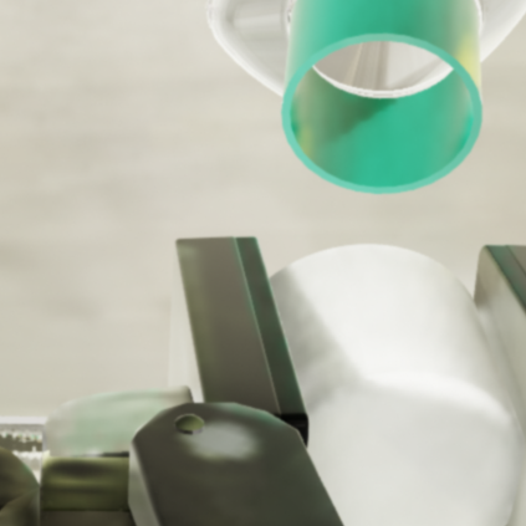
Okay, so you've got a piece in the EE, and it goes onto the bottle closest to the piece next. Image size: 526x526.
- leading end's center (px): [353, 348]
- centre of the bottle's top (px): [380, 116]
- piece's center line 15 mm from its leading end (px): [383, 457]
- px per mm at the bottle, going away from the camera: 8.0
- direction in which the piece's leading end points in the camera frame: [-0.02, -0.54, 0.84]
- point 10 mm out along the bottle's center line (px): [378, 176]
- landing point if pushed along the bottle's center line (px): [363, 136]
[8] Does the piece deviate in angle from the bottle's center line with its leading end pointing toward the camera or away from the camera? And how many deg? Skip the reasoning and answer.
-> away, 6°
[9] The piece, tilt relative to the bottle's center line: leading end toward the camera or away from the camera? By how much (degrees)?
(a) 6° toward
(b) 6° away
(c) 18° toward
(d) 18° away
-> b
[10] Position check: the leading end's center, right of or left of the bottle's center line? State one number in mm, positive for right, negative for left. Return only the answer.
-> -1.7
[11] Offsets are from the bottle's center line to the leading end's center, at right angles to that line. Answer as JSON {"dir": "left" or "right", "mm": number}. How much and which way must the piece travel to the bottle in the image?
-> {"dir": "right", "mm": 1.7}
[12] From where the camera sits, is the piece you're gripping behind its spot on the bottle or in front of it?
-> Behind
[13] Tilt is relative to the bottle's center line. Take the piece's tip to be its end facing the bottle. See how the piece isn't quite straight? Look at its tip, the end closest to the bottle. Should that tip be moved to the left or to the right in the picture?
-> Right
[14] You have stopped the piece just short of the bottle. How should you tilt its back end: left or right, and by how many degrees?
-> Left, 11°
